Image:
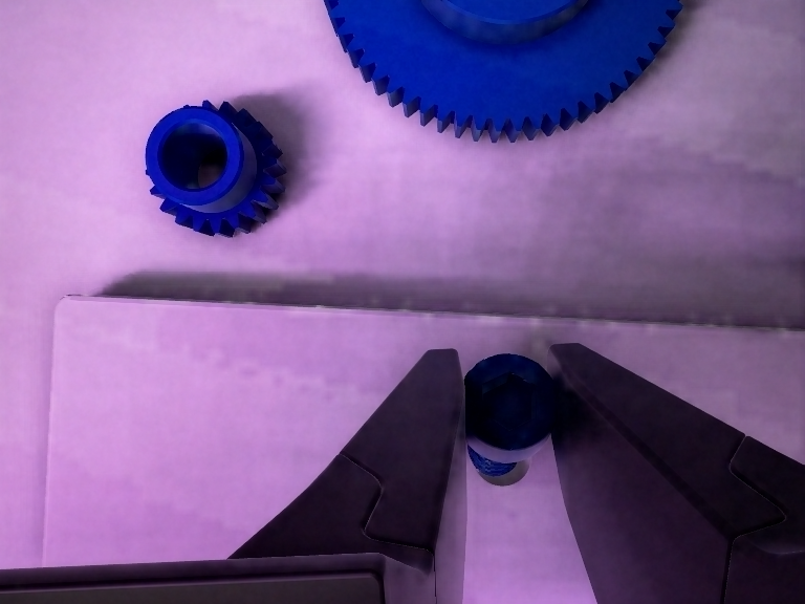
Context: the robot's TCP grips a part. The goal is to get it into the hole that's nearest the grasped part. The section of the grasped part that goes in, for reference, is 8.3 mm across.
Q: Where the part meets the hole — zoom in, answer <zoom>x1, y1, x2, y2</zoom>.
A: <zoom>360, 334, 630, 604</zoom>
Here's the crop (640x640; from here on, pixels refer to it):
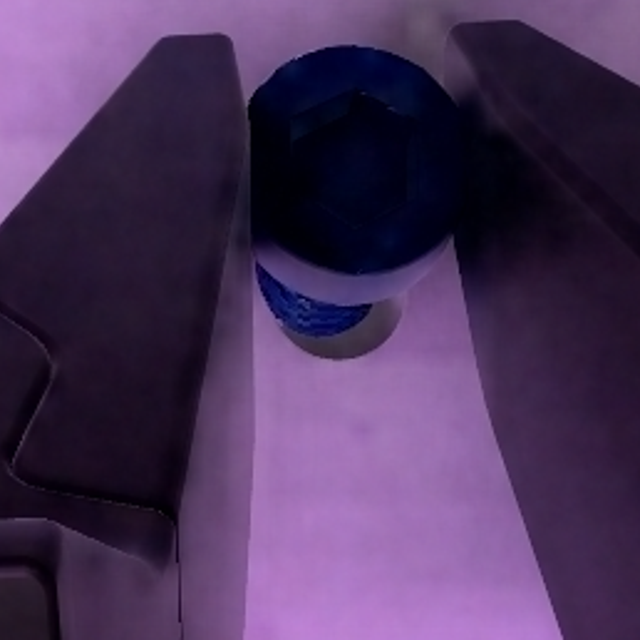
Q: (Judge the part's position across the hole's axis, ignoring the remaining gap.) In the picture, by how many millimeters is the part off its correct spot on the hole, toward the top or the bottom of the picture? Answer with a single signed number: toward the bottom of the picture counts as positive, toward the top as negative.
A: -1.8 mm
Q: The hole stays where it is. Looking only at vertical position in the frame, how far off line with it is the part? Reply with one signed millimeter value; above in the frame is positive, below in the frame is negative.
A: +1.8 mm
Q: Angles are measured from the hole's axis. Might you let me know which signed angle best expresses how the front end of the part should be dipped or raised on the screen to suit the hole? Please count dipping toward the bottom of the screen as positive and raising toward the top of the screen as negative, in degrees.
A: -23°
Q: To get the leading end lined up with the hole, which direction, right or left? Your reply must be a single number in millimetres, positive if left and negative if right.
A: -1.6
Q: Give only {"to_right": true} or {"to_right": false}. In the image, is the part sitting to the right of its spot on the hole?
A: {"to_right": false}
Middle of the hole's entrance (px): [338, 292]
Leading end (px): [317, 274]
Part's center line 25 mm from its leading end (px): [345, 169]
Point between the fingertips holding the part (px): [320, 116]
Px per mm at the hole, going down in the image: 14.7
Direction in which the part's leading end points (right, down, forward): [0.04, 0.39, 0.92]
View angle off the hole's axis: 11 degrees
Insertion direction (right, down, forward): [0.03, 0.00, 1.00]
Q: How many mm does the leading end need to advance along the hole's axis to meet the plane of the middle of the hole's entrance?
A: Can't tell exactly when looking along the axis: roughly 0 to 7 mm. A look from the side would settle it.
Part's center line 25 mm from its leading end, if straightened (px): [353, 355]
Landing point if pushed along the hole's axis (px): [314, 266]
